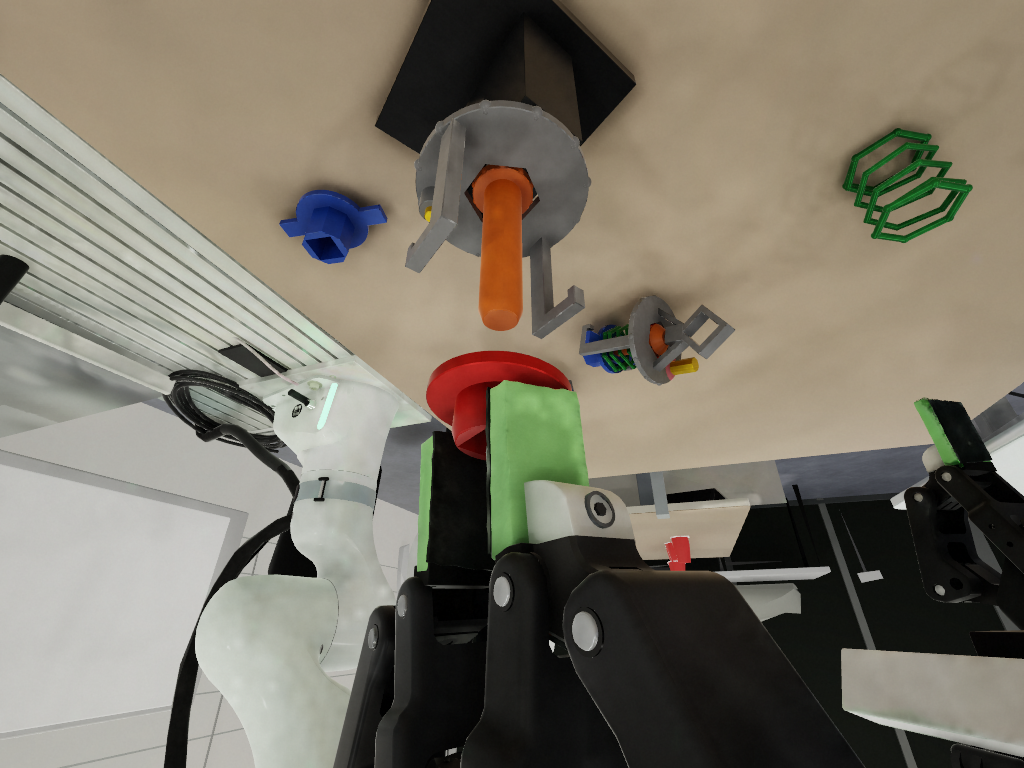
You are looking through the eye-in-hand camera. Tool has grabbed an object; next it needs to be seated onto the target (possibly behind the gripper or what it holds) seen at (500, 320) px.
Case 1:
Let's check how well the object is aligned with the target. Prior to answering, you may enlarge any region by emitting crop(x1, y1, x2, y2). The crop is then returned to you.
crop(400, 230, 620, 450)
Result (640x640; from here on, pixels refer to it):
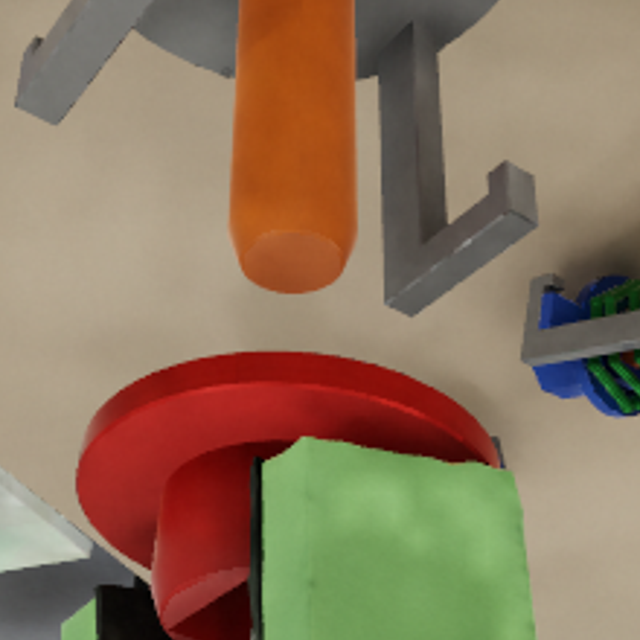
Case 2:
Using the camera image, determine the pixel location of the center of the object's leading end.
[290, 474]
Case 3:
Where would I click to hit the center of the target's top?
[291, 264]
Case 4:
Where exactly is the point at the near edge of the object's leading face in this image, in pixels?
[294, 346]
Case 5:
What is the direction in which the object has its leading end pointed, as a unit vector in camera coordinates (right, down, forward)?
[0.04, -0.83, 0.55]
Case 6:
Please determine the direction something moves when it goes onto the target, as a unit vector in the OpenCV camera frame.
[0.00, -0.87, 0.49]
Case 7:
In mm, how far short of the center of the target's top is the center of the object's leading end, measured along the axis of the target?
25.1 mm
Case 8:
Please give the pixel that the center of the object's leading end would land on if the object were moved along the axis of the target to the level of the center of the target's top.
[294, 265]
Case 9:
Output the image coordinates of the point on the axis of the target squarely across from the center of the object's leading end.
[287, 473]
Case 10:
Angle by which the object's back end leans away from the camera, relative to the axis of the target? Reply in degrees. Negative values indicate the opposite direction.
-4
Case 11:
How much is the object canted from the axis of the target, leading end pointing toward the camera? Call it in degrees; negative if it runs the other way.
-4
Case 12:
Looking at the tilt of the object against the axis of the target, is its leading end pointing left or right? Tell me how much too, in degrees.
right, 2°
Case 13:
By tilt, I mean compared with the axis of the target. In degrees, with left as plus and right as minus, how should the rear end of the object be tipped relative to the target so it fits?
-2°
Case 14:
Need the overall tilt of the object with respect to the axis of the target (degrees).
5°
